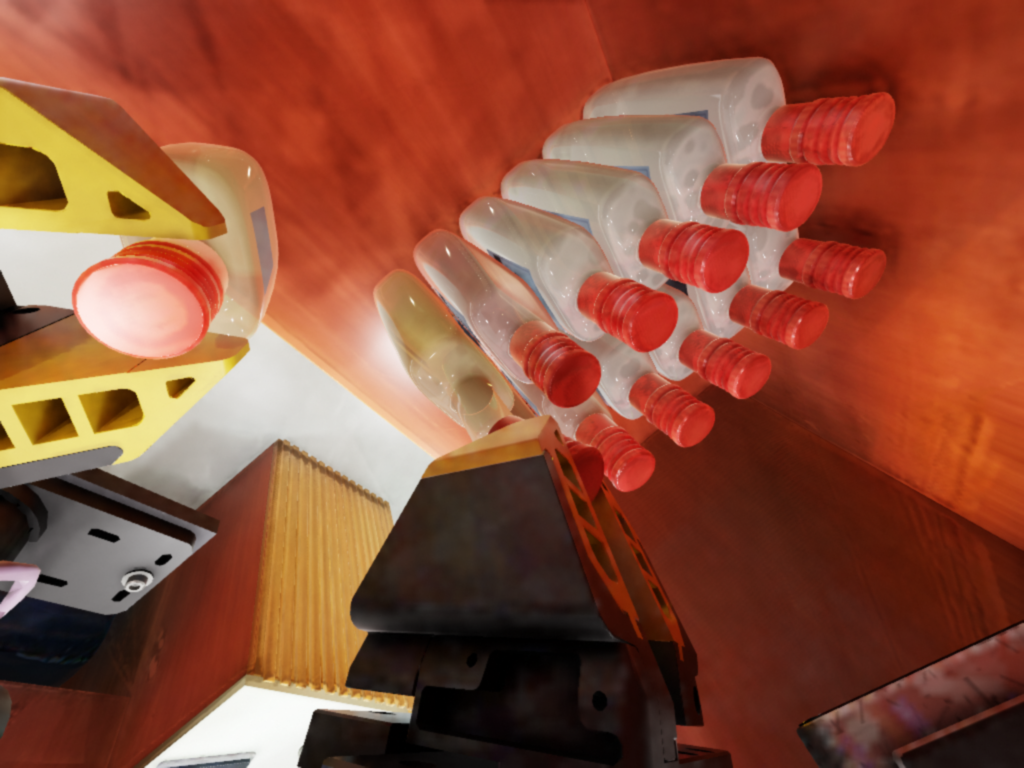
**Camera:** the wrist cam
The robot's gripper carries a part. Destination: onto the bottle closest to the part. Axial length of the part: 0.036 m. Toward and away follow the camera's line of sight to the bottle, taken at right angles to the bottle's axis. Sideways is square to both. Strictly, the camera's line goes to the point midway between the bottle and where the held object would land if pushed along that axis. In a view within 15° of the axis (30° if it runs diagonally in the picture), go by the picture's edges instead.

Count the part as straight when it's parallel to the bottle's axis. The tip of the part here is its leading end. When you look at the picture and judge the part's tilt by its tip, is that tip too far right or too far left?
The tip is too far left.
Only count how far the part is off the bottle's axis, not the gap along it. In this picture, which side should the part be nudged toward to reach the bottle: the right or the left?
It should be nudged toward the left.
